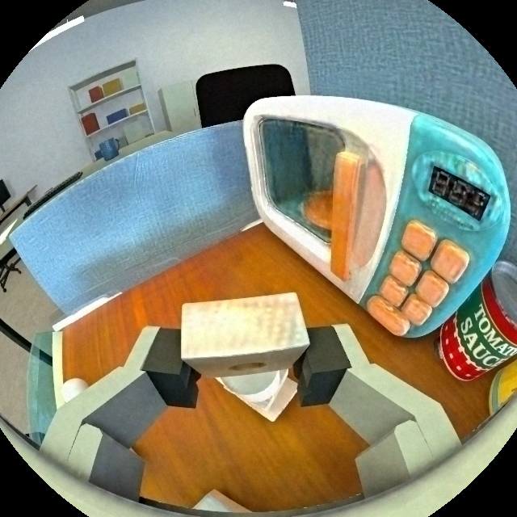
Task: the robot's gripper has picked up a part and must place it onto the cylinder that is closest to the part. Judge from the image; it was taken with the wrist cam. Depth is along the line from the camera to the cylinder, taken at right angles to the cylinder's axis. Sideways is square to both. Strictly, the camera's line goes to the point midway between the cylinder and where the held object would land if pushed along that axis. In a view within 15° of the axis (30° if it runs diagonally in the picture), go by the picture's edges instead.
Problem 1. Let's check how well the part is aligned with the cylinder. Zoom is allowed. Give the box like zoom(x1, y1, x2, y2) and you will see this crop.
zoom(200, 290, 360, 450)
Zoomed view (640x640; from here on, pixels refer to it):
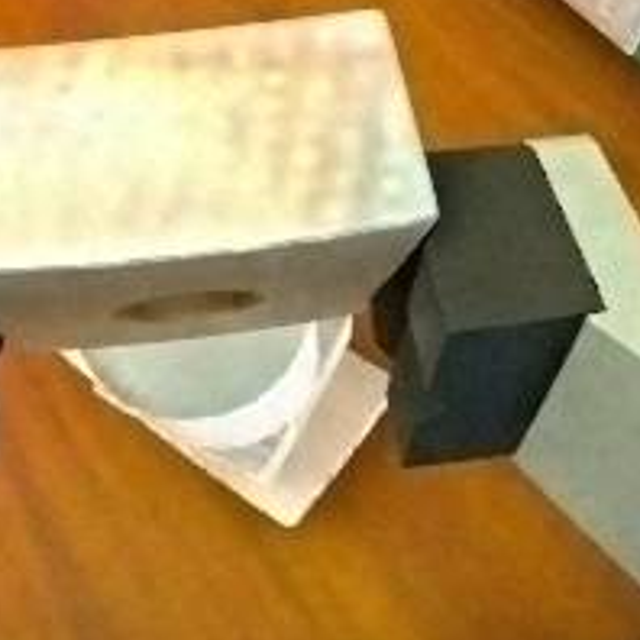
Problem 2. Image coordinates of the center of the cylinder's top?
(189, 305)
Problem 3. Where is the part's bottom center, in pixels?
(182, 261)
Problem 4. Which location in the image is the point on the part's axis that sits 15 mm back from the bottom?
(176, 210)
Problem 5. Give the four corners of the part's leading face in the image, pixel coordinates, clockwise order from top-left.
(13, 199), (330, 164), (362, 314), (21, 354)
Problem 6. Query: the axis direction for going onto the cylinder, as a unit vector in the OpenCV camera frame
[0.11, 0.70, 0.71]
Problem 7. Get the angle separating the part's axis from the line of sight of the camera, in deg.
14
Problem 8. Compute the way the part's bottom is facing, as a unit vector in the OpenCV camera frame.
[-0.03, 0.65, 0.76]
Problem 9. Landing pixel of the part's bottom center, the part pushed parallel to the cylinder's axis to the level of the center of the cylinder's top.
(222, 335)
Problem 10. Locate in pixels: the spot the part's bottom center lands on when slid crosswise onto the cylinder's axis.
(140, 222)
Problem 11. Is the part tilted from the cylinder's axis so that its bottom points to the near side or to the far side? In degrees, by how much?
8° to the far side
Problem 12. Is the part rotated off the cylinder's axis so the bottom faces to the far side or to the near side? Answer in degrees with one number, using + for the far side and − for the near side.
8
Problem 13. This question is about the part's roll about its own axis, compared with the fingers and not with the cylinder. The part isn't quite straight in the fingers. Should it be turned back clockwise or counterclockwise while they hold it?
It should be turned back clockwise, 6 degrees.
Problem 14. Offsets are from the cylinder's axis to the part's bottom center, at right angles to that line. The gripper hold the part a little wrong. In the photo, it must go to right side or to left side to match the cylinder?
Left side
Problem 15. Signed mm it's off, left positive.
-1.6 mm
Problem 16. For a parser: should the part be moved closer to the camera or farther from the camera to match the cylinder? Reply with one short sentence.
It should be moved farther from the camera.
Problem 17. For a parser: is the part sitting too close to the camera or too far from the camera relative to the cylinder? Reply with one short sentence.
It is too close to the camera.
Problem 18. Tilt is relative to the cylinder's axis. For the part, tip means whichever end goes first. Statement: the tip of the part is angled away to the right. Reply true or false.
false
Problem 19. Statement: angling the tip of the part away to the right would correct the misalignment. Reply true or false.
true
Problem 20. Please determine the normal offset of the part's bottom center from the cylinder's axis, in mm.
5.5
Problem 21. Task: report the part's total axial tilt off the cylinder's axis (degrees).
9
